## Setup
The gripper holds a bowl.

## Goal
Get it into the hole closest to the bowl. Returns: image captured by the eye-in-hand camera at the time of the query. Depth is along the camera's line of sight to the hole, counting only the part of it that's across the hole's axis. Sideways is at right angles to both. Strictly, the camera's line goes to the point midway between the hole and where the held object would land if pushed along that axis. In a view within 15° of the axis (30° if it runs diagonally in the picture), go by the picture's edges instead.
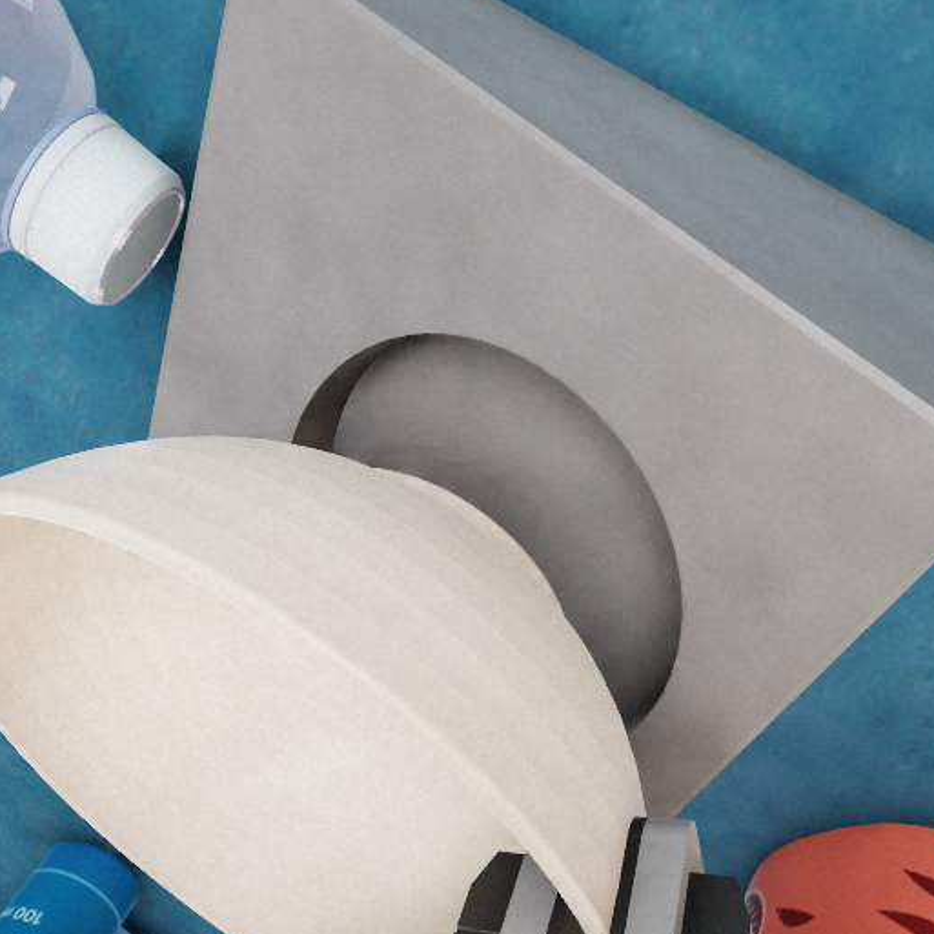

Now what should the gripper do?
Tilt the bowl's tail end 14° toward the top of the picture and 8° to the near side, pivoting on its leading end. Then guide it straight in.
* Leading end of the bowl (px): [424, 595]
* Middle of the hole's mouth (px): [458, 564]
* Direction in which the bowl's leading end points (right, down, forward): [0.50, -0.65, 0.58]
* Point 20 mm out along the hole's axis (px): [389, 612]
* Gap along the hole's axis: 10.5 mm
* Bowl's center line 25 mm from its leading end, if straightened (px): [328, 661]
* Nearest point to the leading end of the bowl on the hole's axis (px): [423, 588]
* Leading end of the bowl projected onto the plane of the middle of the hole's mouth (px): [459, 571]
